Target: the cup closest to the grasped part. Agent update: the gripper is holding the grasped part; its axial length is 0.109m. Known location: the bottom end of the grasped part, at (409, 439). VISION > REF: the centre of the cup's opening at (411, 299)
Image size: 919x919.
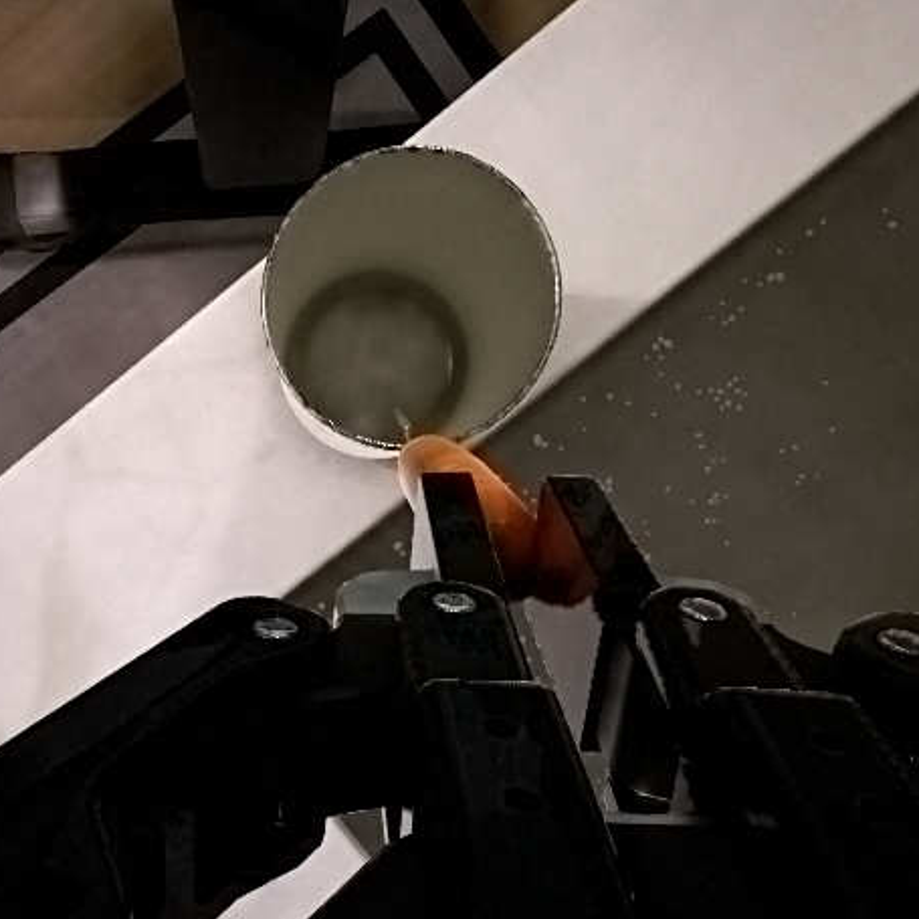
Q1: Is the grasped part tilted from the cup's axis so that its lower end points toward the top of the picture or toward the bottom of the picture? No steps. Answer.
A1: up
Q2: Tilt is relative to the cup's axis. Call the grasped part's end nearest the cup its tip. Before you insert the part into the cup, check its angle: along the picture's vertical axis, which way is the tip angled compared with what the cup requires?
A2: Up
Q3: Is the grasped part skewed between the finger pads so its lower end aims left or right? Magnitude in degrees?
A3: 1° left
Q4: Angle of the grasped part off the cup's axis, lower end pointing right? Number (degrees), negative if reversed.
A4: -1
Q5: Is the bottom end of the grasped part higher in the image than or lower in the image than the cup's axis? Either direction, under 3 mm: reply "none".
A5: lower
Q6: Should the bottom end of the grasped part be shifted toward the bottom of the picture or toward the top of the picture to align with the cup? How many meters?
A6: 0.0308 m up
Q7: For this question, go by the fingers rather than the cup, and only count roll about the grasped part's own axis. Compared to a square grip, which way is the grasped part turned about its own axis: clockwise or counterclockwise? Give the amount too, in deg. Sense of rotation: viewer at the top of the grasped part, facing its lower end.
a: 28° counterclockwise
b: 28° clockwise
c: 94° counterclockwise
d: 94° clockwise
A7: a
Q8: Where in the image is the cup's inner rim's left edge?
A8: (267, 300)
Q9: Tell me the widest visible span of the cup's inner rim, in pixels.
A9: 295
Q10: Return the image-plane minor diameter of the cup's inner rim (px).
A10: 285
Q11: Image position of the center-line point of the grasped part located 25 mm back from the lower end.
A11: (424, 458)
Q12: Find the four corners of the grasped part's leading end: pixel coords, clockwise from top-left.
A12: (392, 409), (397, 406), (426, 469), (421, 471)
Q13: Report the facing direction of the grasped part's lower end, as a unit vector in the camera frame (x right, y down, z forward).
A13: [0.02, -0.33, 0.94]
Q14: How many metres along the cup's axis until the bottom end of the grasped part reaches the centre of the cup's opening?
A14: Unclear from nearly end-on: about 0.0000 to 0.0140 m. A look from the side would settle it.
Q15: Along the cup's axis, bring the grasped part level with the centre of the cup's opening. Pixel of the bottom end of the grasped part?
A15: (408, 440)
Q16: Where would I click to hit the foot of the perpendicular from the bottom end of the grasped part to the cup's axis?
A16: (412, 296)
